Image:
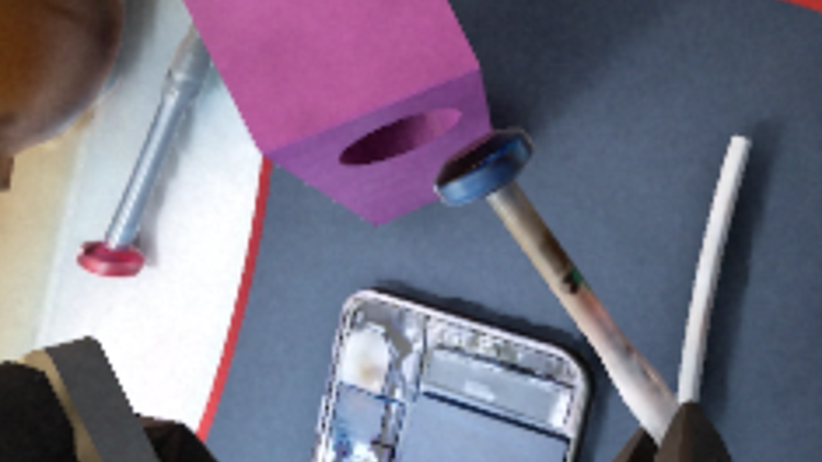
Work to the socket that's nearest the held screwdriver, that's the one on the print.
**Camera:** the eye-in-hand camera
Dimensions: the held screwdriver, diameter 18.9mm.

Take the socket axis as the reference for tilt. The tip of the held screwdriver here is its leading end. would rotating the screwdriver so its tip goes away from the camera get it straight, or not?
yes
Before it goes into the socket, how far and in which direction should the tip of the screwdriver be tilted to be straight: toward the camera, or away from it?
19° away from the camera
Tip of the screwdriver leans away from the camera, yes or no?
No
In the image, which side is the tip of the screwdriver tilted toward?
Left
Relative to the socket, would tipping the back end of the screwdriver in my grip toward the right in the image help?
No
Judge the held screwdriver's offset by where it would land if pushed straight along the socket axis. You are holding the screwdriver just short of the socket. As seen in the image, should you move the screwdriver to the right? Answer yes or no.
No
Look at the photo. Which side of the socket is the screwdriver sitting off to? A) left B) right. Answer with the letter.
B
